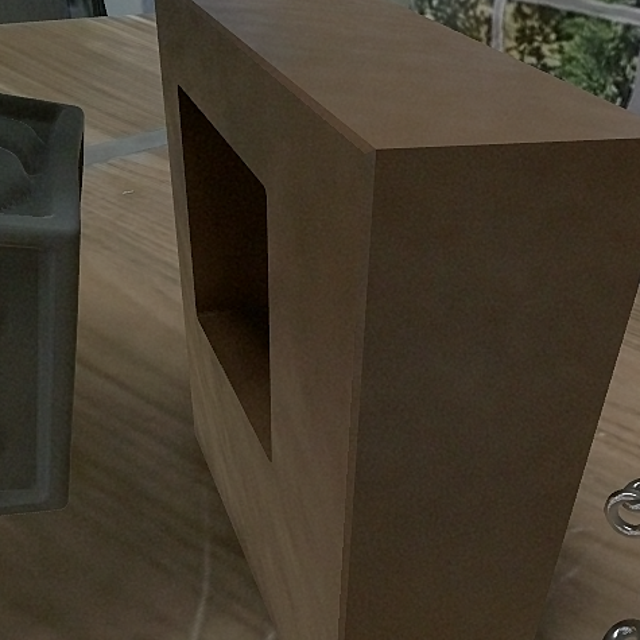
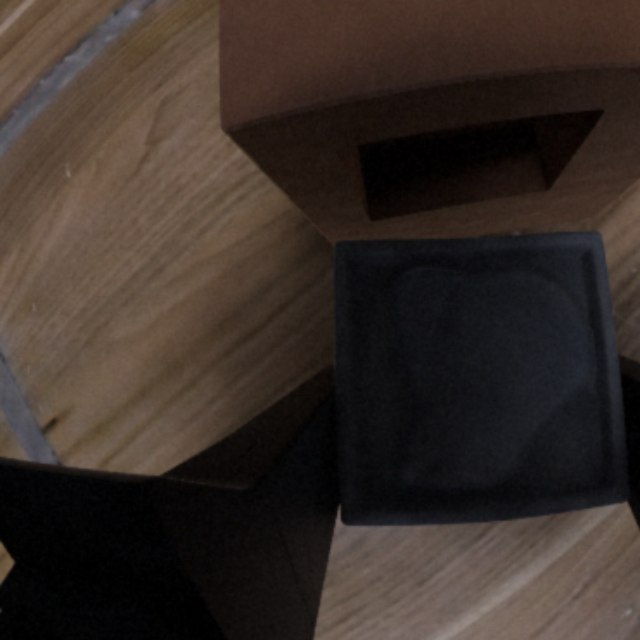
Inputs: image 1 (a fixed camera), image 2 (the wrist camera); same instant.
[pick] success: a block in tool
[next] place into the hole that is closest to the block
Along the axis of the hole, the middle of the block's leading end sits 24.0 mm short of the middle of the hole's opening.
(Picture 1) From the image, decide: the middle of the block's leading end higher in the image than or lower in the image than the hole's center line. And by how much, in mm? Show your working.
Leading end at (78, 296), hole at (223, 268)
Gap along the axis ≈ 24.0 mm
Pushed straight in, it lands at (216, 277)
Its miss has a component of 8.5 px down in the image
Scale that way ≈ 5.06 px/mm
Offset = 8.5 / 5.06 = 1.7 mm
Answer: 1.7 mm lower
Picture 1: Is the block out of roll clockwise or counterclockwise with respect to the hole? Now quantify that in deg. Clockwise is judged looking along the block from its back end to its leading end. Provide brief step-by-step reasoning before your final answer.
Across its leading end, its midline runs from (73, 412) to (84, 156)
Matched to the hole, that would run from (73, 414) to (84, 155)
So it's rolled about 1° clockwise
Answer: 1 degree clockwise
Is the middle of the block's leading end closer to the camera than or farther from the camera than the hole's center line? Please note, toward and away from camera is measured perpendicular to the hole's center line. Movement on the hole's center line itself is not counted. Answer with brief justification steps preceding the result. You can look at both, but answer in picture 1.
Picture 1: leading end at (78, 296), hole at (223, 268)
Picture 2: leading end at (462, 273), hole at (467, 173)
Let g be the gap along the axis, d the offset away from picture 1's camera, and s the offset downward in picture 1
s ≈ 1.7 mm
In picture 1 it looks 25.1 mm out along the axis: 0.98 g + 0.21 d = 25.1
In picture 2 it looks -6.3 mm across the axis (right is positive): -0.93 d + 0.37 s = -6.3
Solving: g = 24.0 mm, d = 7.5 mm
Answer: Farther
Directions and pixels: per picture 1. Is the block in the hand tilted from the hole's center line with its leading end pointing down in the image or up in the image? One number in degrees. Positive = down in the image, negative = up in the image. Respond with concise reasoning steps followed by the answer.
Leading end at (78, 296)
10 mm back along its center line: (11, 293)
If it were straight, that would be at (12, 305)
The difference has a component of 11.9 px up in the image
At about 5.74 px/mm, that's 11.9 / 5.74 = 2.1 mm
Its back end leans asin(2.1 / 10) = 12° that way, so its leading end points down in the image
Answer: 12
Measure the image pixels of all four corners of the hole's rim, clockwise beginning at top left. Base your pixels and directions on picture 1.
(176, 82), (266, 188), (272, 466), (196, 316)
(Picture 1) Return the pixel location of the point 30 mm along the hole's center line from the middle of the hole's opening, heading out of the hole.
(37, 292)
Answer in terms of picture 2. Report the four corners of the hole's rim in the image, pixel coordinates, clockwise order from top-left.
(335, 149), (606, 108), (548, 190), (370, 221)
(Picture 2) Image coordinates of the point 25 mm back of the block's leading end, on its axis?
(469, 374)
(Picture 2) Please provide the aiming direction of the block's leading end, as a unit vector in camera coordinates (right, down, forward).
[-0.05, -0.97, 0.25]
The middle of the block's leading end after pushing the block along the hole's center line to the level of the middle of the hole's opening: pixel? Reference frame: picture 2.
(444, 183)
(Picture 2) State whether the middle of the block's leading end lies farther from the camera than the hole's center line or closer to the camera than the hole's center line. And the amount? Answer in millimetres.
4.5 mm farther
